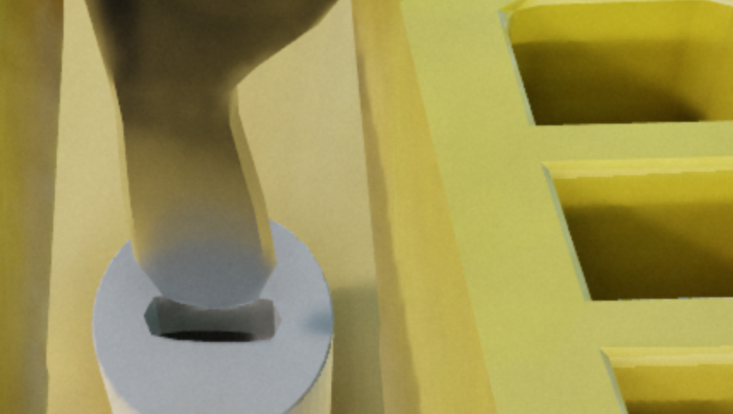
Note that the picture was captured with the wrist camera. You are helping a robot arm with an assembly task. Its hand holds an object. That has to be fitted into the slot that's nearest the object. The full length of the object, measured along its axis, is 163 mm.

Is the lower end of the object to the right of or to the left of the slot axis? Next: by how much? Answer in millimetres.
0.1 mm right
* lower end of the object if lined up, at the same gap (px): [207, 276]
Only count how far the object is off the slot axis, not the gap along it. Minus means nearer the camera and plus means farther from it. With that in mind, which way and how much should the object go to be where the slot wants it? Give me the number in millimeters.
+2.1 mm
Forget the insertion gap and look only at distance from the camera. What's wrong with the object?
Too close to the camera.
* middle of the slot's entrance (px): [212, 317]
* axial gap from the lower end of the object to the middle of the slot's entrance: 13.9 mm
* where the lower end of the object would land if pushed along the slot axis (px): [215, 336]
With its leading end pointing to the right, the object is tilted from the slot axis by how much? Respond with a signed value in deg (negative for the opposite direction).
-1
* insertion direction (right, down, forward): [0.01, 0.48, 0.88]
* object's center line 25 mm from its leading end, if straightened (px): [200, 211]
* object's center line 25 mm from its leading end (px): [208, 251]
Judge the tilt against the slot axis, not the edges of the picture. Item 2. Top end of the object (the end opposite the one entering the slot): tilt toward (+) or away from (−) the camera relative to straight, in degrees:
9°
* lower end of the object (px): [210, 295]
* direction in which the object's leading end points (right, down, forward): [-0.02, 0.34, 0.94]
